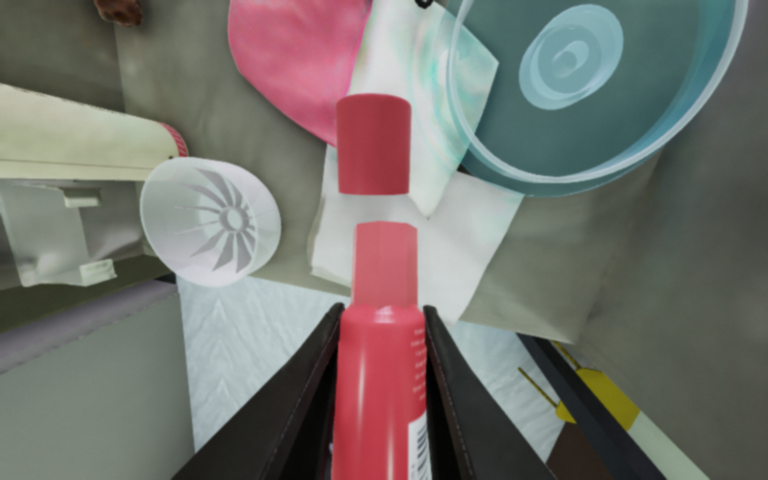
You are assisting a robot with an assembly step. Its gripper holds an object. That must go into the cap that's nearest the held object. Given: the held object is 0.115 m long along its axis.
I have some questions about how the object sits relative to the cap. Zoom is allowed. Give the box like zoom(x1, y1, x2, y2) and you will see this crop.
zoom(220, 160, 530, 470)
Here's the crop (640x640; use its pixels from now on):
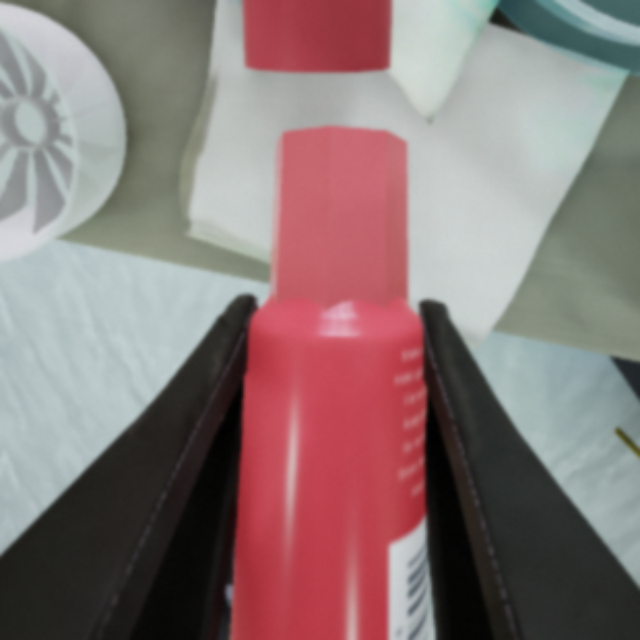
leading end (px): (340, 142)
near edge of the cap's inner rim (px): (316, 72)
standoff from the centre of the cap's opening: 1.50 cm

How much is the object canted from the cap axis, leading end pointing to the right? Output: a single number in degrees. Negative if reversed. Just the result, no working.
1
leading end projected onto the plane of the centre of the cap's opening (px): (341, 71)
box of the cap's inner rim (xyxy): [248, 61, 385, 72]

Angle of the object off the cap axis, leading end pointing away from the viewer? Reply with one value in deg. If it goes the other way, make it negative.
26

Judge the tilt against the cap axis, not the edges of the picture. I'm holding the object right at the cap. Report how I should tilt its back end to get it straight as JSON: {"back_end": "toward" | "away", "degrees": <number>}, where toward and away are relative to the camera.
{"back_end": "away", "degrees": 26}

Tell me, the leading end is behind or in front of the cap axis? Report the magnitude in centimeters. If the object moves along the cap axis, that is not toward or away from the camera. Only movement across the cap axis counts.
Unclear from this view: probably between 3.50 cm in front and 0.90 cm in front. A closer look or another angle would help.
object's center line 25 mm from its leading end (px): (338, 260)
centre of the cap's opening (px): (318, 66)
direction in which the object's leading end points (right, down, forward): [0.02, -0.99, 0.17]
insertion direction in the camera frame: [0.01, -0.96, -0.28]
